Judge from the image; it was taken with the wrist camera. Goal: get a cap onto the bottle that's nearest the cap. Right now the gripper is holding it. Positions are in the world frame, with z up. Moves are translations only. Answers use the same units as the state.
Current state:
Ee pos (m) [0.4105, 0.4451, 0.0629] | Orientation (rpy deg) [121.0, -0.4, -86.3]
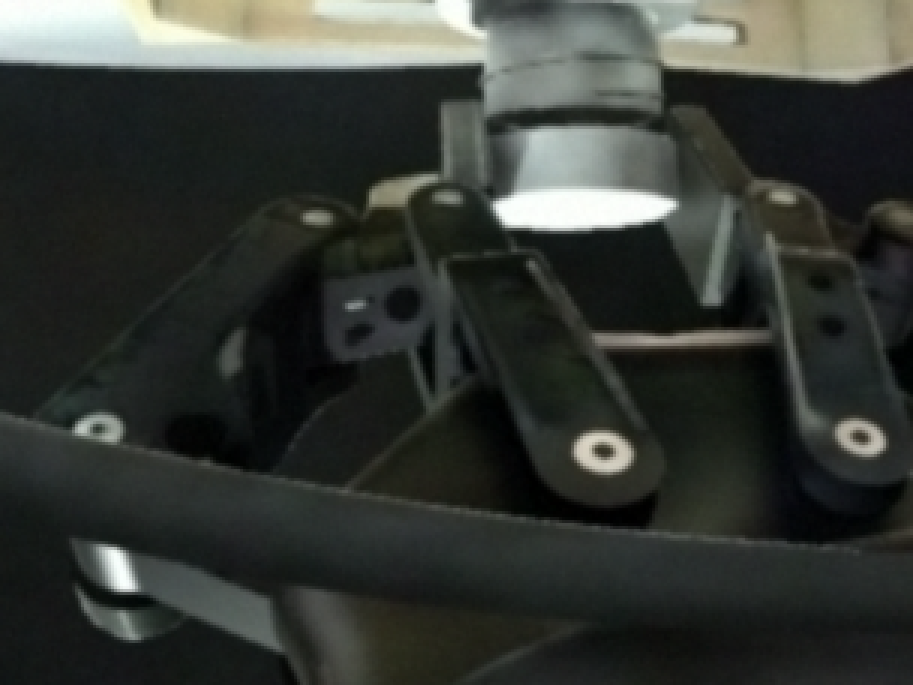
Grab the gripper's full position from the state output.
[0.4105, 0.4451, 0.0629]

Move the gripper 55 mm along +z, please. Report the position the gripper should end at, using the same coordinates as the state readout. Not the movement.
[0.4105, 0.4451, 0.1179]
